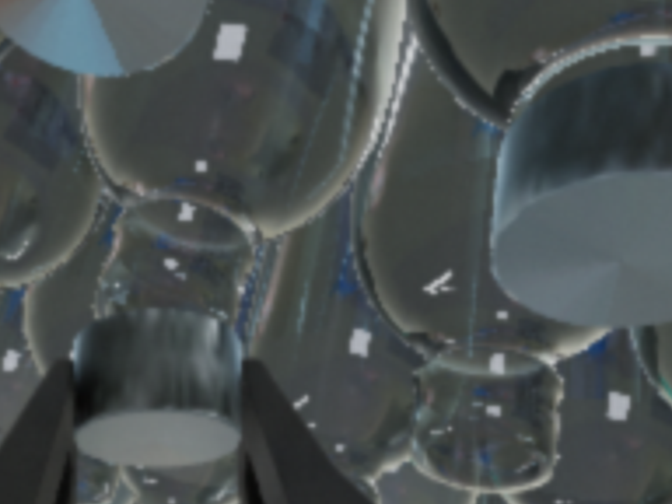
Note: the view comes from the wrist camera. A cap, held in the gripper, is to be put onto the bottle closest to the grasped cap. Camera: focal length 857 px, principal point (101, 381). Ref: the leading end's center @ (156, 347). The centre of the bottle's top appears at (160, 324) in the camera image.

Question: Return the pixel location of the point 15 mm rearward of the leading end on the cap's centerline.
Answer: (157, 430)
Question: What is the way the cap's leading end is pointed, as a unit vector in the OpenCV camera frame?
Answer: [0.02, -0.92, 0.40]
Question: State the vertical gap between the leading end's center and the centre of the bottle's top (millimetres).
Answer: 4.6 mm
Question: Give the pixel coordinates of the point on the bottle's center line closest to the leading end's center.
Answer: (153, 346)
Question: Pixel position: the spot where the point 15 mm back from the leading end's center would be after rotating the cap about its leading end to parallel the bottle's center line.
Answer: (133, 424)
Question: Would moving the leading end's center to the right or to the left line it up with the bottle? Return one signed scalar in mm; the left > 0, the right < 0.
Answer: 0.5
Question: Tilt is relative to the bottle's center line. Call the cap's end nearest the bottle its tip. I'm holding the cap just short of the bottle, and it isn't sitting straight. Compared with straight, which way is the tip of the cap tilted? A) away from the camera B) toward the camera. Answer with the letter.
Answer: B
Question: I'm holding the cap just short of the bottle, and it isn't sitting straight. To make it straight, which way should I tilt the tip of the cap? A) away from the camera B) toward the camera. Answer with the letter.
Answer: A
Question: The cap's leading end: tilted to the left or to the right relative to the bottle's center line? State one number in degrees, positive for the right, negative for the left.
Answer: -15
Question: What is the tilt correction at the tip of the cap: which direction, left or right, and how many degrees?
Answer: Right, 15°
